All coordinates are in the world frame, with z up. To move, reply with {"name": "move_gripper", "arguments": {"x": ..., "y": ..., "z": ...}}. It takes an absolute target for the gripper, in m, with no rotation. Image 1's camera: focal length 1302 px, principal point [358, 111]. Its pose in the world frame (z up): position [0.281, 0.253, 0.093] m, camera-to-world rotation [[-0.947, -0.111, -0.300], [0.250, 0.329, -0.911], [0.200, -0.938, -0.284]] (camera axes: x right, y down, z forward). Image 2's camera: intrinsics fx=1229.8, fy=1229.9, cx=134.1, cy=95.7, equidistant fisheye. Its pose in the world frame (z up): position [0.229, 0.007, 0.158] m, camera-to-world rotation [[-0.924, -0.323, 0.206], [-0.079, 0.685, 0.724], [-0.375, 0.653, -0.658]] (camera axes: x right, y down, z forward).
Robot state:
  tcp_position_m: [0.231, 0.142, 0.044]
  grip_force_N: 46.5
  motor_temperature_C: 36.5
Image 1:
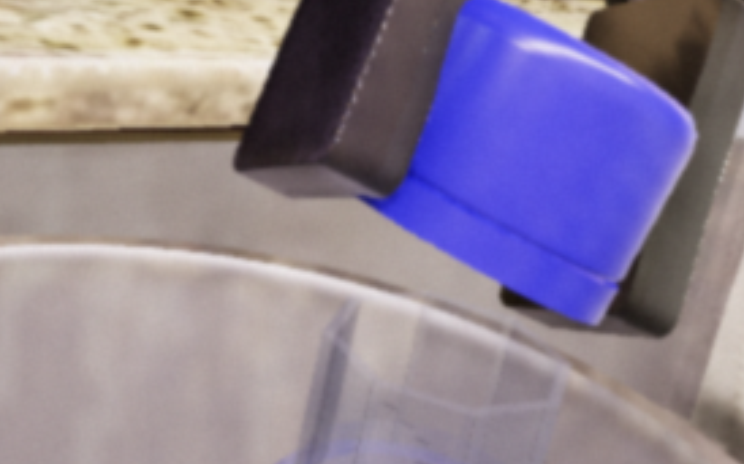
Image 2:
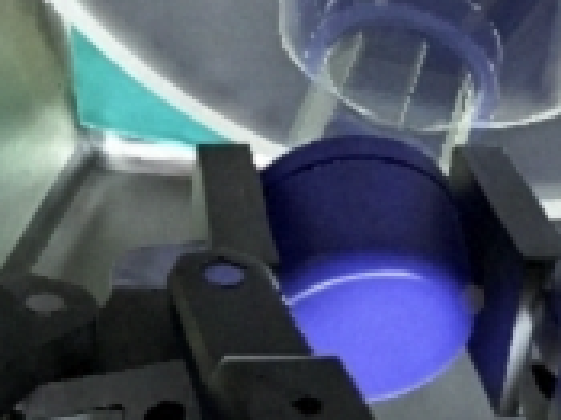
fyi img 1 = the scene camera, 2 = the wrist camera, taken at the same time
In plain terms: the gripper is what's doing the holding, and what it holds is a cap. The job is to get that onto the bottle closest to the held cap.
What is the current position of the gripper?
[0.231, 0.142, 0.044]
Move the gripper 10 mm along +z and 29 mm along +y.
{"name": "move_gripper", "arguments": {"x": 0.231, "y": 0.171, "z": 0.054}}
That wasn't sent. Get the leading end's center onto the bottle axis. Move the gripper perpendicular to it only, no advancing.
{"name": "move_gripper", "arguments": {"x": 0.230, "y": 0.144, "z": 0.044}}
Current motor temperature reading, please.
36.5 C
